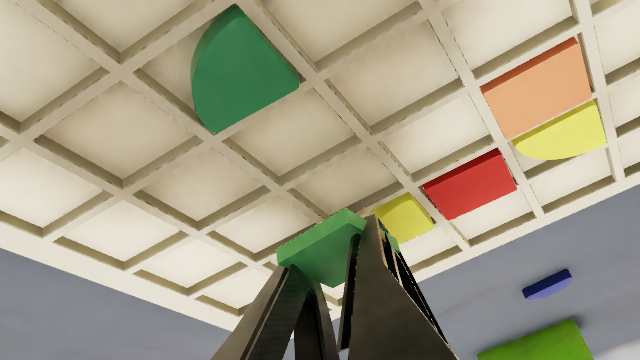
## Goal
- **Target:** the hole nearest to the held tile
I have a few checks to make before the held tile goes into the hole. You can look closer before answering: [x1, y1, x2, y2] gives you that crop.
[170, 50, 440, 320]
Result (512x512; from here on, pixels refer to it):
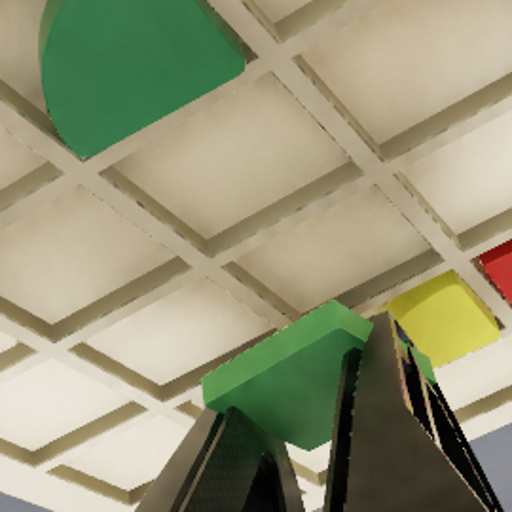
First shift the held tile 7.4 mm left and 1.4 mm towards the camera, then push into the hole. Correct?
Not yet. That move goes the wrong way. Tilt the held tile's rear end 3° right and 2° away from the camera, pivoting on its leading end. Turn it 9° clockwise, as seen from its rear end. Move the held tile 7.4 mm right and 1.4 mm towards the camera. Then guide it straight in.
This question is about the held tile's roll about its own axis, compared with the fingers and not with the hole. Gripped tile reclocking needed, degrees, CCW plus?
-9°
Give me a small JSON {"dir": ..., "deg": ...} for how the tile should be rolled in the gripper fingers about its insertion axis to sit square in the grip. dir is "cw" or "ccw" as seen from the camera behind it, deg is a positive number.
{"dir": "cw", "deg": 9}
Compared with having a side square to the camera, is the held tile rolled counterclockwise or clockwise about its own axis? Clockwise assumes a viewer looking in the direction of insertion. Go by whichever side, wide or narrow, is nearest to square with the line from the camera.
counterclockwise
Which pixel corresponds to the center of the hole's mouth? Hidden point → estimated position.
[337, 263]
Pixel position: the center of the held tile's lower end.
[316, 367]
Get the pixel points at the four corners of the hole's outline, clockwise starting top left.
[221, 266], [374, 184], [445, 261], [305, 330]
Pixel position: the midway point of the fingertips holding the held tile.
[329, 388]
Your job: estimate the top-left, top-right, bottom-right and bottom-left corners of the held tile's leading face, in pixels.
[197, 377], [332, 296], [431, 356], [303, 426]
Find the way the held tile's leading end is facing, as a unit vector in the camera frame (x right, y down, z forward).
[-0.16, -0.78, 0.61]
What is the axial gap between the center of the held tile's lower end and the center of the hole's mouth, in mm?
15.7
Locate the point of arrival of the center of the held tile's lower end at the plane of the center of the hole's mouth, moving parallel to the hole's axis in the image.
[293, 281]
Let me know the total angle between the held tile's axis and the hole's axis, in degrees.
4
